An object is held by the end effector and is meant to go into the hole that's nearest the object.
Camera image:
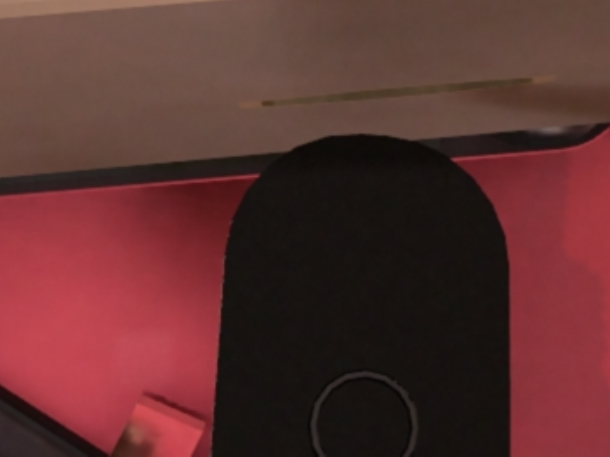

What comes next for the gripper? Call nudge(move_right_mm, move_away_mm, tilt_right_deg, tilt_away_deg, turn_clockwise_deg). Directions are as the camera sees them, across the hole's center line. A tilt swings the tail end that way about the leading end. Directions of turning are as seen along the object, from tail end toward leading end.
nudge(2.0, 7.9, 7, 6, 0)
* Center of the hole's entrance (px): (398,92)
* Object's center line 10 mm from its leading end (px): (367,295)
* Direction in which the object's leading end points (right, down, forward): [0.02, -0.92, 0.40]
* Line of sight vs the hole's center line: 78°
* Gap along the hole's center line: 4.4 mm
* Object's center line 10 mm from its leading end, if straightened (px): (386,297)
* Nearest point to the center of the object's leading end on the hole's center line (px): (404,155)
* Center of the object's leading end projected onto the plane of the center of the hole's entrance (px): (366,68)
